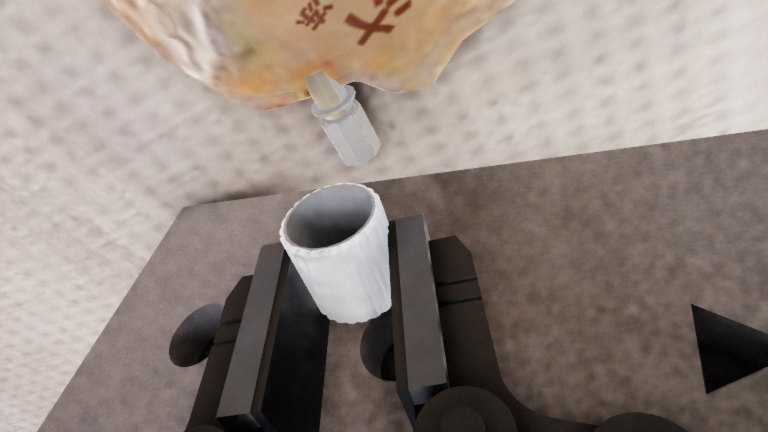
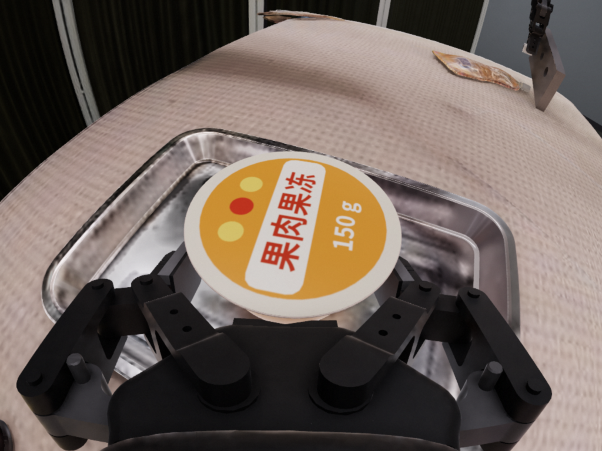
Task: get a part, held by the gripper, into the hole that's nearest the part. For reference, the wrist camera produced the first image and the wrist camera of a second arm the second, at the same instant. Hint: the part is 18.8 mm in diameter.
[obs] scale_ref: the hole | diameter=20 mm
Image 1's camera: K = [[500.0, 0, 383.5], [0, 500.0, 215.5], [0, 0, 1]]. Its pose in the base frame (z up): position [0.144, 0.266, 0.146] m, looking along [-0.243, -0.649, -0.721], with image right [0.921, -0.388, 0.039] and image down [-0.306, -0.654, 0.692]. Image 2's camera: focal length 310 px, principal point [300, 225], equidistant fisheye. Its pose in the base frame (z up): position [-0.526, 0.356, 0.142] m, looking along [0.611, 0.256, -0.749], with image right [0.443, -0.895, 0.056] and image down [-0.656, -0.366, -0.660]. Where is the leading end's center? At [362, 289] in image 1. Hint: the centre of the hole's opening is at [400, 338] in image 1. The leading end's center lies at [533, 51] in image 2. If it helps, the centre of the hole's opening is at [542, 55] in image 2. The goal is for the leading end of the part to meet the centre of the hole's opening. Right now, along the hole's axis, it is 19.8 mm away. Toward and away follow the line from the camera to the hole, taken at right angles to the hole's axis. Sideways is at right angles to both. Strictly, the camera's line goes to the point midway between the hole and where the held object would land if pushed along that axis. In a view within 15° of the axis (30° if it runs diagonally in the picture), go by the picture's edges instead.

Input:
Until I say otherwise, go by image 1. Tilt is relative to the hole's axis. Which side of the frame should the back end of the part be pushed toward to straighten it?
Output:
Left
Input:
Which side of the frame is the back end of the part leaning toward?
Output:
Right
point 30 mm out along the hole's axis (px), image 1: [341, 259]
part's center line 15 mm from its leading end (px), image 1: [338, 236]
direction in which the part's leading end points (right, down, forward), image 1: [0.26, 0.73, 0.64]
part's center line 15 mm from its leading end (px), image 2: [525, 48]
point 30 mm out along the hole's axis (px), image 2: [528, 49]
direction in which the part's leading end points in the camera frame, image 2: [0.83, 0.41, -0.38]
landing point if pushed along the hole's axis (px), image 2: [542, 55]
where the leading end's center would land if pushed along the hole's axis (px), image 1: [399, 337]
